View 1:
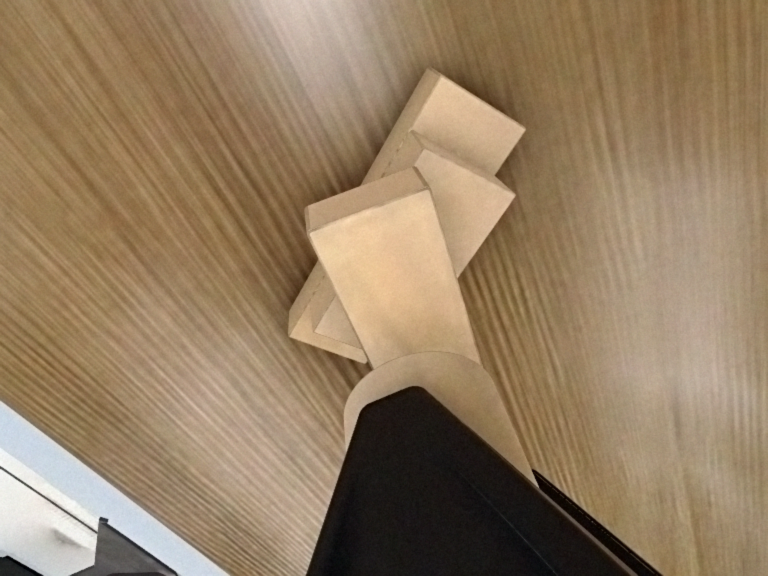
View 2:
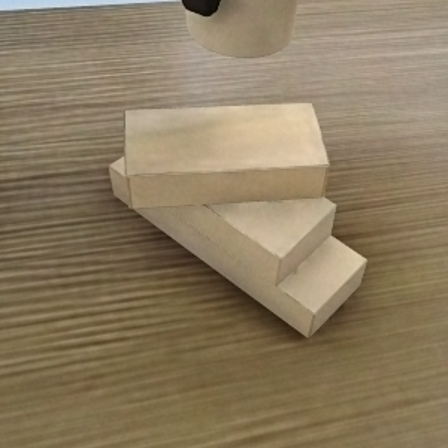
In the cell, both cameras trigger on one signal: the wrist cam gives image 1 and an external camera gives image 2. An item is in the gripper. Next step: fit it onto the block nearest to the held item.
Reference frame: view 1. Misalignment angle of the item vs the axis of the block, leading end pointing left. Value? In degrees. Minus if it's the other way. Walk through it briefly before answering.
Leading end at (420, 408)
10 mm back along its center line: (430, 450)
If it were straight, that would be at (432, 449)
The difference has a component of 2.2 px left
At about 5.7 px/mm, that's 2.2 / 5.7 = 0.4 mm
Its rear end leans asin(0.4 / 10) = 2° that way, so its leading end points right
Final answer: -2
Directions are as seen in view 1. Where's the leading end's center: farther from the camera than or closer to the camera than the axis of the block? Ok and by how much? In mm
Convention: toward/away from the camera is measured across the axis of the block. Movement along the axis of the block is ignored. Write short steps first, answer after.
View 1: leading end at (420, 408), block at (406, 310)
View 2: leading end at (240, 27), block at (225, 136)
Let g be the gap along the axis, d the offset away from view 1's camera, and s the offset to the right in view 1
s ≈ -3.8 mm
In view 1 it looks 18.5 mm out along the axis: 0.6 g + 0.8 d + 0.02 s = 18.5
In view 2 it looks 29.1 mm out along the axis: 0.74 g - 0.06 d - 0.67 s = 29.1
Solving: g = 35.6 mm, d = -3.5 mm
Final answer: closer, 3.5 mm
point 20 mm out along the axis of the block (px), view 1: (424, 362)
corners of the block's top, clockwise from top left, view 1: (306, 230), (432, 184), (484, 373), (386, 407)
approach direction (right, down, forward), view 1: [-0.16, -0.53, 0.83]
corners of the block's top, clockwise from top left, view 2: (123, 107), (314, 102), (331, 166), (124, 175)
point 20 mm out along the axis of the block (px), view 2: (227, 83)
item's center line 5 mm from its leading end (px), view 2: (241, 10)
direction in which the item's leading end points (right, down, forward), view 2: [-0.10, 0.63, 0.77]
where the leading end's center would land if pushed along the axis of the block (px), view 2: (236, 128)
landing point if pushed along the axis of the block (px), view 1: (389, 305)
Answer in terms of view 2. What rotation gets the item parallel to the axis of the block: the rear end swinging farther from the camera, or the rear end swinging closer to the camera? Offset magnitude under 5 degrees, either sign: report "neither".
neither
